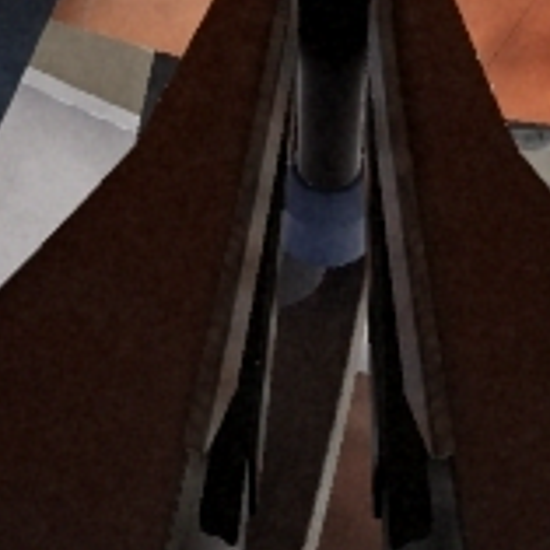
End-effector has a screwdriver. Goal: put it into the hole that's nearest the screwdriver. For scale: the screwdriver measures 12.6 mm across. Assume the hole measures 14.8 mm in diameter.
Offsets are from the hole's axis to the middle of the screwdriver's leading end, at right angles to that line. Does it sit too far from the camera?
Yes.
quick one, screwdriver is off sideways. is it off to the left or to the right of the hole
to the right
